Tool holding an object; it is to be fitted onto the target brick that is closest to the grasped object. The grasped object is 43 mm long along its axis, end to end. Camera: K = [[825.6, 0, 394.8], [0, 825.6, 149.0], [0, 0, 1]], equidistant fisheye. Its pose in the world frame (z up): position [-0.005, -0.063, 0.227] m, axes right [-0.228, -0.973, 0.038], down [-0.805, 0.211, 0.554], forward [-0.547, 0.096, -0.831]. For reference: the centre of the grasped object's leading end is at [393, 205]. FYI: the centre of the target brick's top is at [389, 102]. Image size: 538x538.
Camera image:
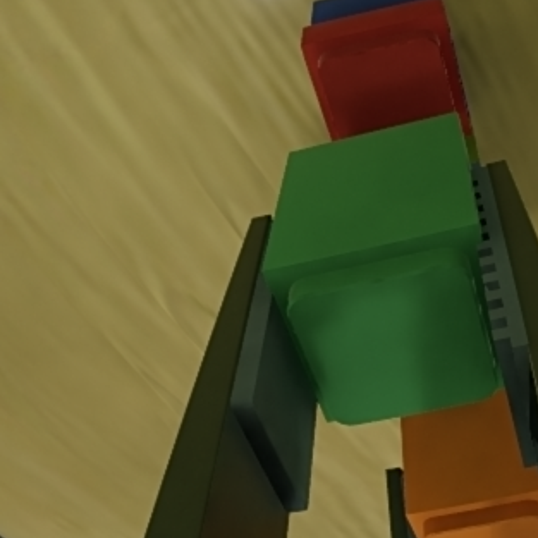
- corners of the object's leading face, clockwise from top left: [288, 151], [457, 111], [492, 254], [337, 288]
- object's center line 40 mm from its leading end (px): [396, 339]
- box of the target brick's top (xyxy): [312, 34, 462, 165]
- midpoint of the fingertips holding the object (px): [394, 250]
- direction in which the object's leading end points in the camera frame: [-0.01, -0.44, 0.90]
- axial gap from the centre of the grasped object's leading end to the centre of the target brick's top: 30.3 mm
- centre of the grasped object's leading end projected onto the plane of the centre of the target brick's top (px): [388, 121]
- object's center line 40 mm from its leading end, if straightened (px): [403, 363]

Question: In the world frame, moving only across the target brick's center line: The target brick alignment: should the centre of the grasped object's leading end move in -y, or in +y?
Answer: -y

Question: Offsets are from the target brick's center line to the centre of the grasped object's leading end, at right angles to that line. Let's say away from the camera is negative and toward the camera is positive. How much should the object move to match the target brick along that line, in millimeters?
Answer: +4.8 mm

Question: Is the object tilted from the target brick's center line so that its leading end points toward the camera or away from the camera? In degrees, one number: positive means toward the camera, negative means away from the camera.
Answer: -7

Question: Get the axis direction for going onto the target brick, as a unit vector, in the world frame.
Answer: [0.00, 0.00, -1.00]

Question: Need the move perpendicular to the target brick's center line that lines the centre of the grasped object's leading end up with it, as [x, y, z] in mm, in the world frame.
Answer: [4.6, -1.3, 0.0]

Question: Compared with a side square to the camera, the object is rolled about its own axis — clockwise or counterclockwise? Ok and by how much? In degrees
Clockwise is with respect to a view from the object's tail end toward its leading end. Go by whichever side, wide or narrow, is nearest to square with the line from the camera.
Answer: counterclockwise, 14°
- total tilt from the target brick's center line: 8°
